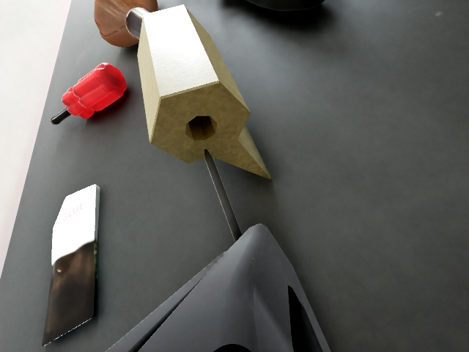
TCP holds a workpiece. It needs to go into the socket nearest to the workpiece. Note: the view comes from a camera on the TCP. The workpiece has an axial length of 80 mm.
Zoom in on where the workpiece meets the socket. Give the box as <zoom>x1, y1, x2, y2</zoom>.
<zoom>170, 100, 340, 270</zoom>
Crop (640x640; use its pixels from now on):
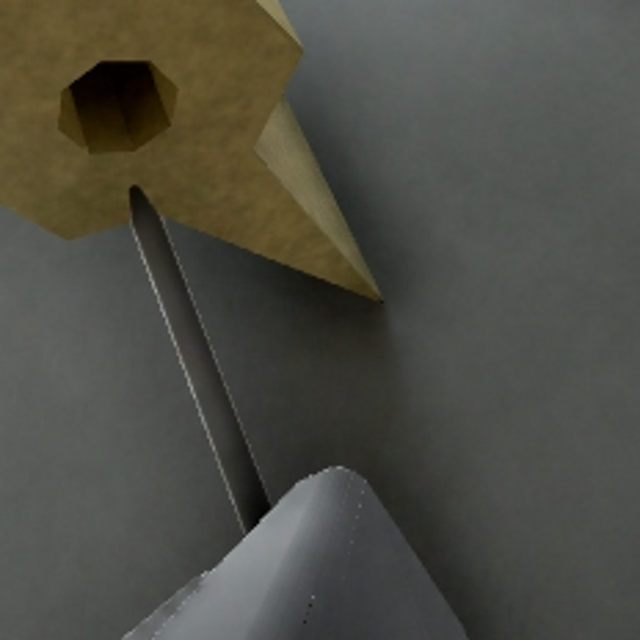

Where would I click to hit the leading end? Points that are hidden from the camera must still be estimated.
[133, 187]

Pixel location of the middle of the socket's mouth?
[118, 109]

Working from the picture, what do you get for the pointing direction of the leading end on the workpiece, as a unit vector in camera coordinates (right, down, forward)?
[-0.35, -0.86, 0.36]

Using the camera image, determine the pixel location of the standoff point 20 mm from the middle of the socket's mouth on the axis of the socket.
[196, 347]

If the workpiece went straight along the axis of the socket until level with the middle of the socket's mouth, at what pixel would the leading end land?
[126, 163]

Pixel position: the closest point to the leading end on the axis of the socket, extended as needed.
[126, 132]

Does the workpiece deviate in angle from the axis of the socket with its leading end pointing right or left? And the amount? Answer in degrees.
2° left

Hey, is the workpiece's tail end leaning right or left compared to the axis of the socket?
Right

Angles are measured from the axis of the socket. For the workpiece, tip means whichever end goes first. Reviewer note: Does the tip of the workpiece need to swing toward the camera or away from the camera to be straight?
The tip needs to swing 14° away from the camera.

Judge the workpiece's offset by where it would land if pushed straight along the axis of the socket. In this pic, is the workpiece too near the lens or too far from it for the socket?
Too far

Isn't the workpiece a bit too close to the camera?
No

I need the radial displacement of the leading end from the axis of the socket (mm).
5.2
